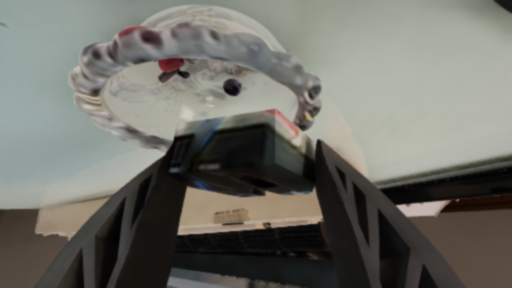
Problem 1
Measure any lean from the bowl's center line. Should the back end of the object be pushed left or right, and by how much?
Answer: Right, 2°
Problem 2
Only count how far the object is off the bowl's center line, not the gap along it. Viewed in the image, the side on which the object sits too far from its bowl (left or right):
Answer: Right
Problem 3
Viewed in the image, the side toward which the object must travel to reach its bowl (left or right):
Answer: Left
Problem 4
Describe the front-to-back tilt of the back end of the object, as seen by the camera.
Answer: Leaning toward the camera
